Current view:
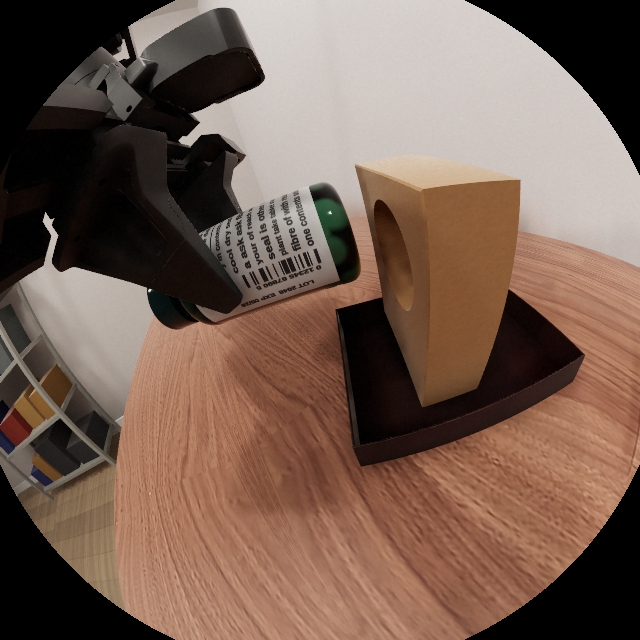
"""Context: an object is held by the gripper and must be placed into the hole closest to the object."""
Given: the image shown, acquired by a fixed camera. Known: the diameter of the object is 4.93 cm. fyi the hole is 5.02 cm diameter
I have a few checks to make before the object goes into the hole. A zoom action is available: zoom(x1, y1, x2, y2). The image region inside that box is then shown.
zoom(120, 30, 470, 380)
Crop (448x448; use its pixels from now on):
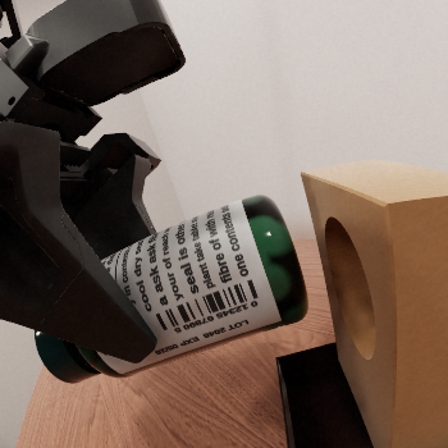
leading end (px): [291, 253]
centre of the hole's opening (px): [348, 288]
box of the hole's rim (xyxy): [325, 217, 375, 359]
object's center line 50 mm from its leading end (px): [167, 297]
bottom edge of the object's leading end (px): [310, 311]
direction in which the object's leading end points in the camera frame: [0.95, -0.28, -0.15]
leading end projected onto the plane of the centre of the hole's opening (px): [329, 244]
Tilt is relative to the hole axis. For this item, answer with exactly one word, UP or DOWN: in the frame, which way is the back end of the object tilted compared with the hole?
DOWN
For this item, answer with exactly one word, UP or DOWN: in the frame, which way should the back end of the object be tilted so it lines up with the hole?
UP
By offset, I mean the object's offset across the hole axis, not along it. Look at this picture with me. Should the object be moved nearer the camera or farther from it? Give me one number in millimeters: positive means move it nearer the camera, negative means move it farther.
+9.7 mm
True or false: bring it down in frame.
True
